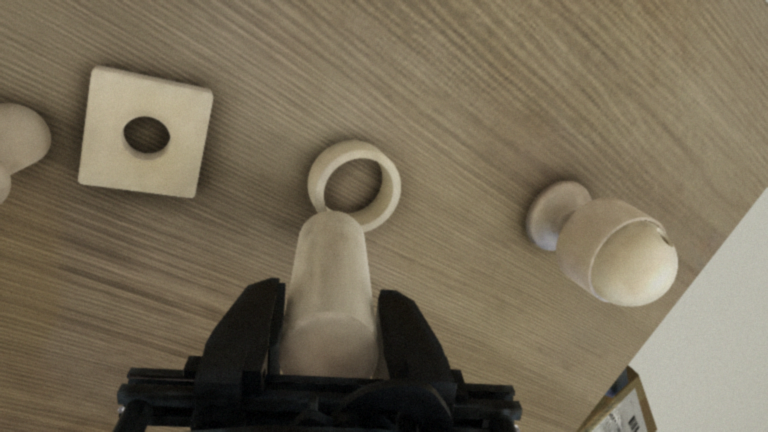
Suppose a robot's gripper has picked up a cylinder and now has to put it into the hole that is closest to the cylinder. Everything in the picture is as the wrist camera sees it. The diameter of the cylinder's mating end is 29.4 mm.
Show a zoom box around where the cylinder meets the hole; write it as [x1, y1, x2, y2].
[220, 130, 520, 430]
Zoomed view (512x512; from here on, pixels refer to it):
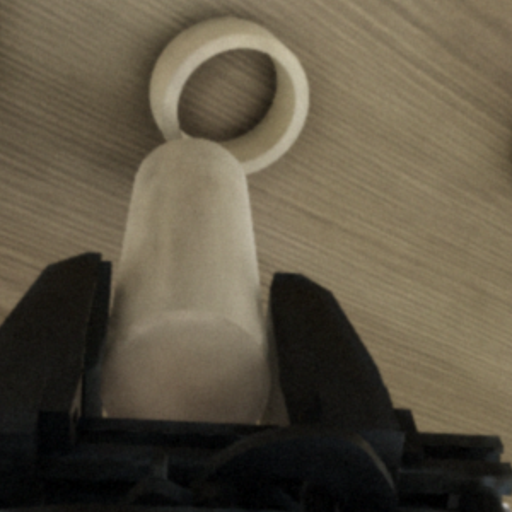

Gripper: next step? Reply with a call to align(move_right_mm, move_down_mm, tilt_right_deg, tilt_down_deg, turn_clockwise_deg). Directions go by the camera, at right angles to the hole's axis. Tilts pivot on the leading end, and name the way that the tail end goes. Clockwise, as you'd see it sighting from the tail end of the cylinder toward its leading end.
align(15.7, -17.6, 15, 5, 0)

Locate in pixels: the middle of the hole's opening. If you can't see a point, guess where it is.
(237, 107)

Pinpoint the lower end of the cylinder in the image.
(190, 189)

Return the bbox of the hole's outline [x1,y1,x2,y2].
[177, 49, 295, 163]

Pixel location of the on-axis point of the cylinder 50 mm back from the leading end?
(188, 278)

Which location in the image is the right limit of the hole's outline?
(295, 100)

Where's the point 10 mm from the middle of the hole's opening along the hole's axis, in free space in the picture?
(249, 121)

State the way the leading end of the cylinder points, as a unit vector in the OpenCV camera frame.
[-0.08, -0.33, 0.94]
